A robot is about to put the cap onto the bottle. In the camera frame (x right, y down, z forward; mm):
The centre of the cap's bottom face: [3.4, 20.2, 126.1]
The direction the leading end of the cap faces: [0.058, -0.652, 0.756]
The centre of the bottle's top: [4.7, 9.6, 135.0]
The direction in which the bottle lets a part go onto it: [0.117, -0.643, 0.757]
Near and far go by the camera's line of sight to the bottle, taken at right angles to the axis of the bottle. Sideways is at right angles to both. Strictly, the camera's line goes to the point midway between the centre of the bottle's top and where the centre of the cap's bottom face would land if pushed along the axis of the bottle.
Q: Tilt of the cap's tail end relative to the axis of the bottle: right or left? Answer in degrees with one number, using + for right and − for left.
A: 3
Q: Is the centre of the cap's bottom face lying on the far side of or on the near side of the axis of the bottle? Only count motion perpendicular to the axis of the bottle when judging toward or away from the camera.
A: far side
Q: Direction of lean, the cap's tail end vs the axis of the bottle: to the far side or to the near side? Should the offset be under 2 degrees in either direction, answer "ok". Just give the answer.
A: ok
